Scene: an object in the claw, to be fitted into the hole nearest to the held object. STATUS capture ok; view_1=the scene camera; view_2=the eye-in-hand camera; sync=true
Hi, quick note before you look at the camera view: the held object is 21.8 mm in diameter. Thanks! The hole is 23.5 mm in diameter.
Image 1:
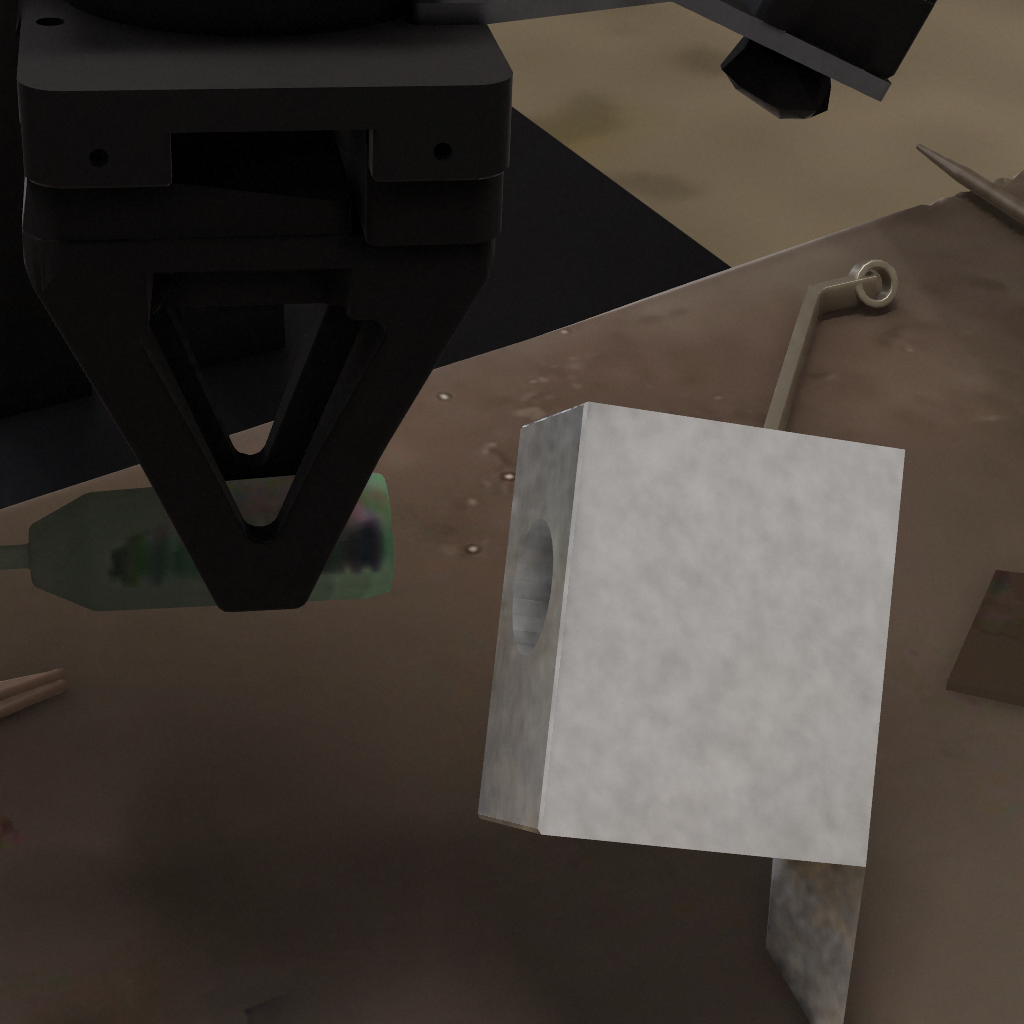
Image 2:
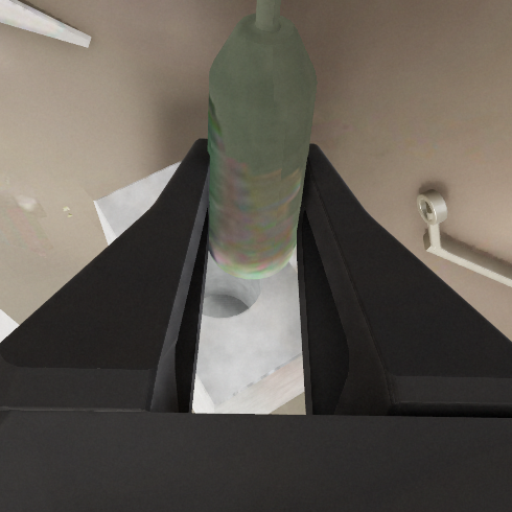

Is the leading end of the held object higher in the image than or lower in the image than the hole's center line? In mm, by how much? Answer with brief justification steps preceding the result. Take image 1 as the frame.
Leading end at [386, 532], hole at [532, 586]
Gap along the axis ≈ 25.4 mm
Pushed straight in, it lands at [529, 551]
Its miss has a component of 34.3 px up in the image
Scale that way ≈ 5.81 px/mm
Offset = 34.3 / 5.81 = 5.9 mm
So: Higher, 5.9 mm
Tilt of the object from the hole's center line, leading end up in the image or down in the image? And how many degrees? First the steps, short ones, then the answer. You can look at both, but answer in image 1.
Leading end at [386, 532]
50 mm back along its center line: [88, 552]
If it were straight, that would be at [91, 493]
The difference has a component of 58.7 px down in the image
At about 6.04 px/mm, that's 58.7 / 6.04 = 9.7 mm
Its rear end leans asin(9.7 / 50) = 11° that way, so its leading end points up in the image
So: Up, 11 deg
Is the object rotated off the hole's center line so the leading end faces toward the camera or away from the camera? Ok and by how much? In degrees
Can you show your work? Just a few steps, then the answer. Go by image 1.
If it were straight, the object would be seen about 78° from end-on
It's seen about 84° from end-on
Its rear end leans 84 - 78 = 6° away from the camera, so its leading end points toward the camera
So: Toward, 6 deg
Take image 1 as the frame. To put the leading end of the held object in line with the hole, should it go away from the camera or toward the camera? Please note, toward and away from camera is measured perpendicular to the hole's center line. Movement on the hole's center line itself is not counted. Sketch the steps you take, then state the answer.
Image 1: leading end at [386, 532], hole at [532, 586]
Image 2: leading end at [250, 247], hole at [221, 278]
Let g be the gap along the axis, d the offset away from image 1's camera, and s the offset downward in image 1
s ≈ -5.9 mm
In image 1 it looks 25.7 mm out along the axis: 0.96 g + 0.27 d = 25.7
In image 2 it looks 7.0 mm across the axis (right is positive): 0.89 d - 0.45 s = 7.0
Solving: g = 25.4 mm, d = 4.9 mm
So: Toward
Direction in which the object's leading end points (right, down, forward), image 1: [0.99, -0.06, 0.16]
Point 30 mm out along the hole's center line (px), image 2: [222, 226]
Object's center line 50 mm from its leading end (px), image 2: [263, 73]
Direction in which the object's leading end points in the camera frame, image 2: [-0.07, 0.65, 0.76]
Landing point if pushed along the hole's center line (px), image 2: [246, 288]
